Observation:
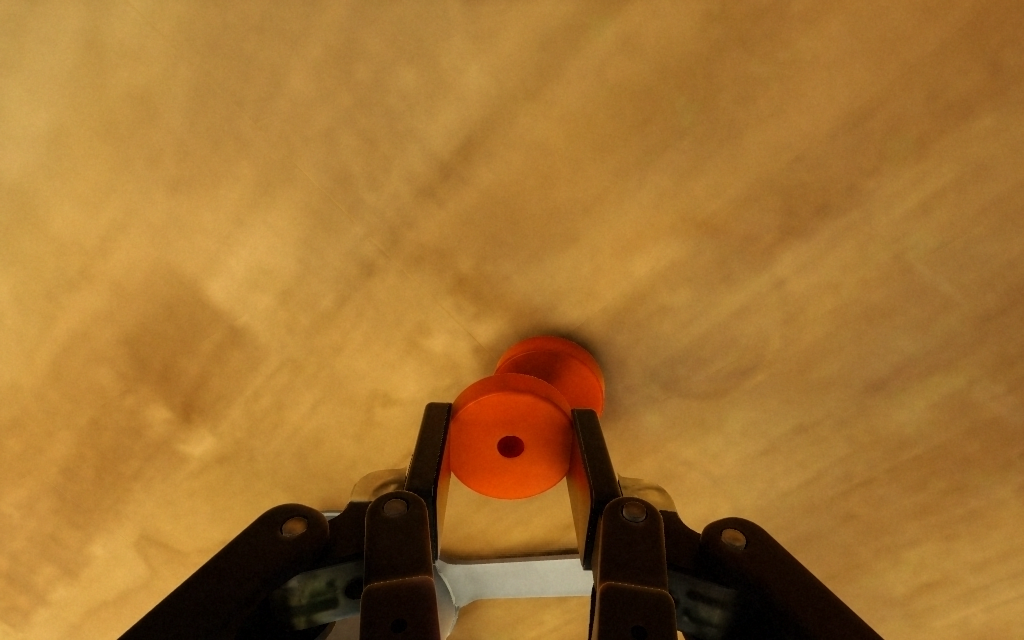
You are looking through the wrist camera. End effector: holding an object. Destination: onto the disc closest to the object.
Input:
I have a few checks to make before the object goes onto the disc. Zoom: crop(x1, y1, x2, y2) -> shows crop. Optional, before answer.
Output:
crop(420, 330, 730, 640)
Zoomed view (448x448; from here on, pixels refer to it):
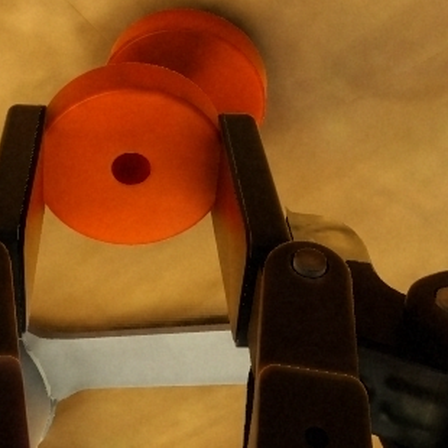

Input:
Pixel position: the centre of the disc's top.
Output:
(181, 102)

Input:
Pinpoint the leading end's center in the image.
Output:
(130, 139)

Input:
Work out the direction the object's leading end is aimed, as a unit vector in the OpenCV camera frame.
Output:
[-0.01, -0.42, 0.91]

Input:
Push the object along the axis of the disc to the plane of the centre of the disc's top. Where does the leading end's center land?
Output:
(144, 89)

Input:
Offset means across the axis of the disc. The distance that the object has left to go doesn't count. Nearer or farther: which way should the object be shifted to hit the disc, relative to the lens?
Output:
Farther

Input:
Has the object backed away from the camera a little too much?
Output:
No

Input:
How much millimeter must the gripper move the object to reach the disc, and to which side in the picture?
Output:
8.3 mm to the right

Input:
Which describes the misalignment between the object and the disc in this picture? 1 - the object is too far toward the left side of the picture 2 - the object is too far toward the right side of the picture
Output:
1

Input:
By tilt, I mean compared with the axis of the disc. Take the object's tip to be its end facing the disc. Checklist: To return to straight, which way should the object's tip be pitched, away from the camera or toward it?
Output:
The tip should be pitched 2° toward the camera.

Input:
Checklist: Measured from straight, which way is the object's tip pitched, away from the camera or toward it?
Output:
The tip is pitched 2° away from the camera.

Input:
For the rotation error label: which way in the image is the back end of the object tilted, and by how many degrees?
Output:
Right, 10°
